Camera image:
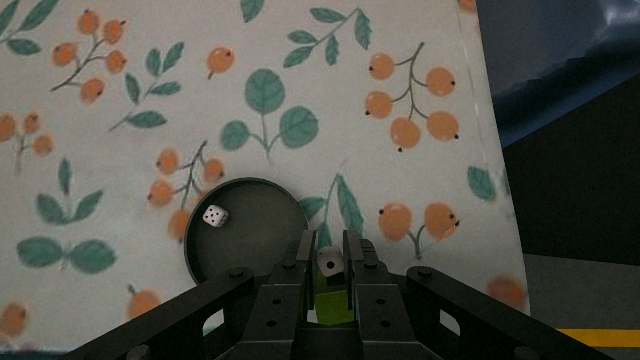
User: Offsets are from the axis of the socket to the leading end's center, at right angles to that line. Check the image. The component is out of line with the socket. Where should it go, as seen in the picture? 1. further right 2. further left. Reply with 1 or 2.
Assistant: 1

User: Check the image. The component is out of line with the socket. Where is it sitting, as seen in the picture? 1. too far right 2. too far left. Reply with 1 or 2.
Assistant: 2

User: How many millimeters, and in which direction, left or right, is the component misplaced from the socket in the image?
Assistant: 1 mm, left

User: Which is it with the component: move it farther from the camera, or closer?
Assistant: Move it farther from the camera, 2 mm.

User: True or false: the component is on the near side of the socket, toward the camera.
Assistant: True

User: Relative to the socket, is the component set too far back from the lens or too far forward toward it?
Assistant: Too far forward toward the lens, 2 mm.

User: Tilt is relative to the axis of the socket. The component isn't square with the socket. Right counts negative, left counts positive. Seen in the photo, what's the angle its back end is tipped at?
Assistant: 15°

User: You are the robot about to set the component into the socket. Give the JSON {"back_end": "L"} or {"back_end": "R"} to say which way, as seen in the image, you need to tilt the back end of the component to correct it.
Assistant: {"back_end": "R"}

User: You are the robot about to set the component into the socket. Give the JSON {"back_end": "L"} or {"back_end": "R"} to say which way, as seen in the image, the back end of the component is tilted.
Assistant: {"back_end": "L"}
